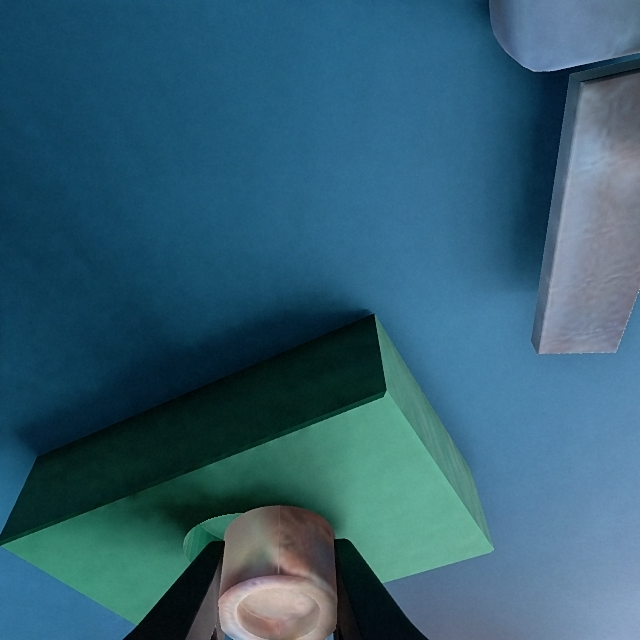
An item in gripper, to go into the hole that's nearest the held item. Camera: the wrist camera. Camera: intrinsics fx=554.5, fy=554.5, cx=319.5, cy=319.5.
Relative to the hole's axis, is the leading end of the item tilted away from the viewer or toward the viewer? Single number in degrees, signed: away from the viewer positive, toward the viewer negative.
5

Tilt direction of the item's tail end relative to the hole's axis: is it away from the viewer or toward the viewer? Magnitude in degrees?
toward, 5°

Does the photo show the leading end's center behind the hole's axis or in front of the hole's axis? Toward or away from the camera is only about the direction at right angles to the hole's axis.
in front
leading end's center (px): (280, 541)
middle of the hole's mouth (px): (251, 551)
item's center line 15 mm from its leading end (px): (277, 616)
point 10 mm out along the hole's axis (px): (247, 600)
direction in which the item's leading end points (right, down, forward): [-0.03, -0.54, 0.84]
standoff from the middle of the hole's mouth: 1.1 mm
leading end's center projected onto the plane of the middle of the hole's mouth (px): (280, 536)
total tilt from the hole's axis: 5°
